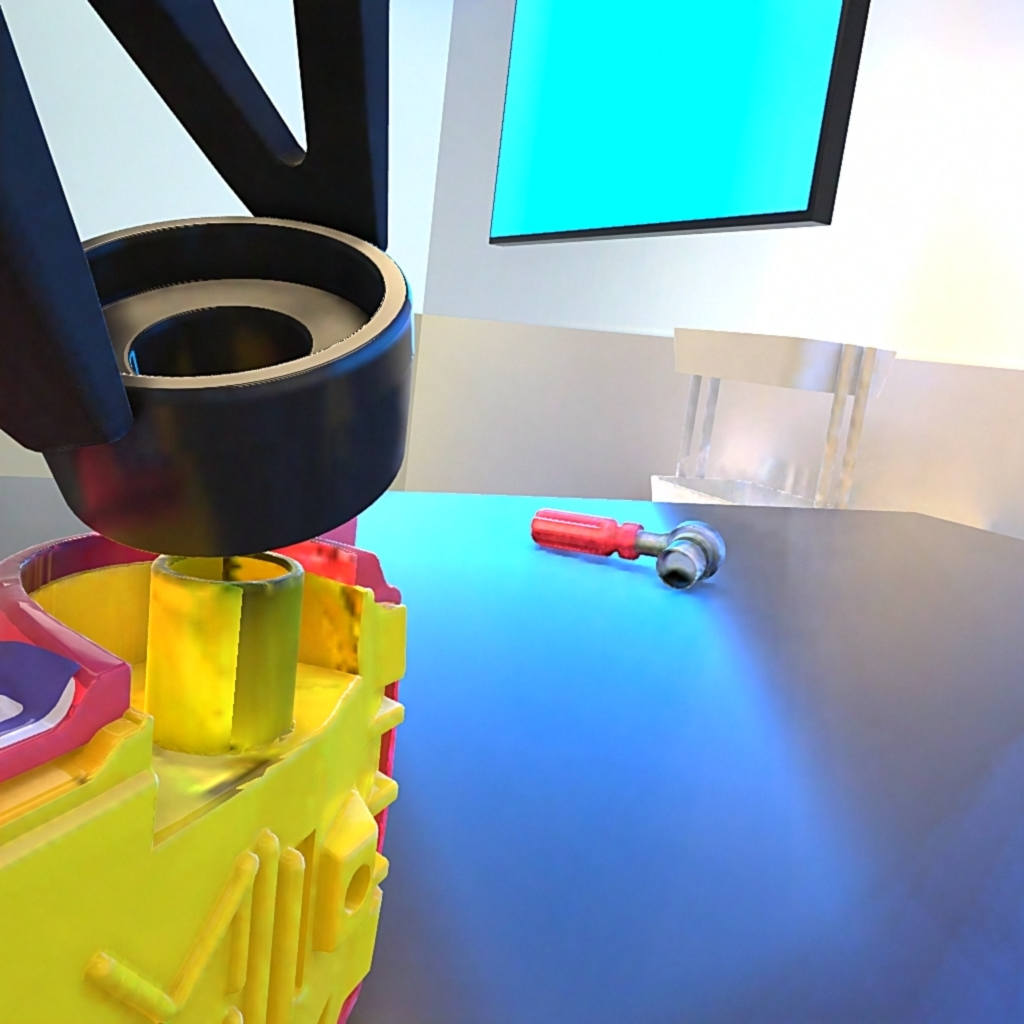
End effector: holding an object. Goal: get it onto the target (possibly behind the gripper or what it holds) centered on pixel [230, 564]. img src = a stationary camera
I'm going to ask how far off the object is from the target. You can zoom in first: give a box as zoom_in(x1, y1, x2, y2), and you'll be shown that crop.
zoom_in(0, 220, 480, 700)
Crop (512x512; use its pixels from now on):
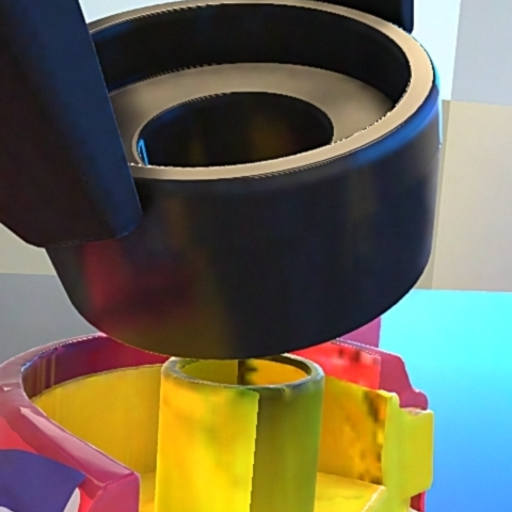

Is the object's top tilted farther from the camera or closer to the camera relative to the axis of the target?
Closer

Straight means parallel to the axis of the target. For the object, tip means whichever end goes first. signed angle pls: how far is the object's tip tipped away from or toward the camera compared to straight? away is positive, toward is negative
+26.2°

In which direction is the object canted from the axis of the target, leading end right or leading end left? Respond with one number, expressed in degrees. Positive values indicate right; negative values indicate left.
10.5

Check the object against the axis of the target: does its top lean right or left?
Left
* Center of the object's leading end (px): (254, 245)
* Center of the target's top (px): (245, 367)
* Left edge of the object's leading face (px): (65, 257)
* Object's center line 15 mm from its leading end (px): (236, 138)
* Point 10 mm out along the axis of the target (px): (250, 290)
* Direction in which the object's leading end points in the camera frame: [-0.05, 0.78, 0.62]
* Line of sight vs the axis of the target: 74.7°
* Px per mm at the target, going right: 8.1
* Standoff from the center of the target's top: 16.0 mm
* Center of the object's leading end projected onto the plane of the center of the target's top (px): (246, 368)
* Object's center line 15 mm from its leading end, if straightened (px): (262, 123)
